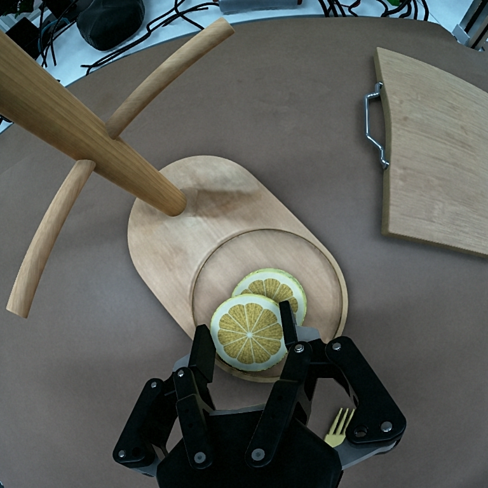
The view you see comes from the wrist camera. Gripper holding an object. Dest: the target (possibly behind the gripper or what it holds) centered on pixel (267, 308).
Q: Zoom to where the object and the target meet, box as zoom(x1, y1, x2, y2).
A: zoom(170, 240, 370, 440)
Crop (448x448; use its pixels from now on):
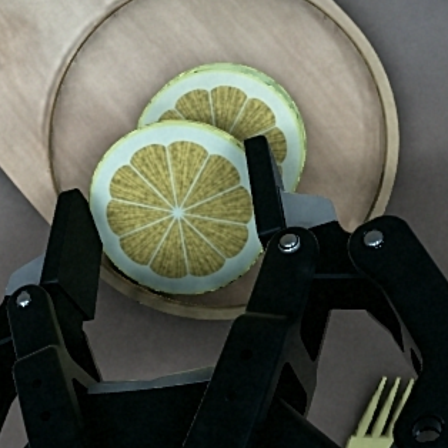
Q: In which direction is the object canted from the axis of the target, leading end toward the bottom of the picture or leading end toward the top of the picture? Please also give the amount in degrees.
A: 6° up
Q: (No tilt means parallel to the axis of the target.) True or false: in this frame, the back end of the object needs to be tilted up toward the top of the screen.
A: True
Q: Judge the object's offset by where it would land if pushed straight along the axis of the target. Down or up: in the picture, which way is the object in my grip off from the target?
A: down
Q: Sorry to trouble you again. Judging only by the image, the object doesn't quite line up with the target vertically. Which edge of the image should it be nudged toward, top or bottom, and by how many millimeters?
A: Top, 16 mm
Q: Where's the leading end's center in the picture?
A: [180, 208]
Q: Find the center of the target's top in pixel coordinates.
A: [218, 154]
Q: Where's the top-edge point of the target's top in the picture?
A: [217, 67]
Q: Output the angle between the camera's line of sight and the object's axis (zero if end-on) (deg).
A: 21
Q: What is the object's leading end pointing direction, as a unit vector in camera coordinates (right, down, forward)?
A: [0.20, 0.02, 0.98]
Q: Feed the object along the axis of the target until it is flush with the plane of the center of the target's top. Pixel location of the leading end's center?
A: [183, 200]
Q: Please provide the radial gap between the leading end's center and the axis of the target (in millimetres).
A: 20
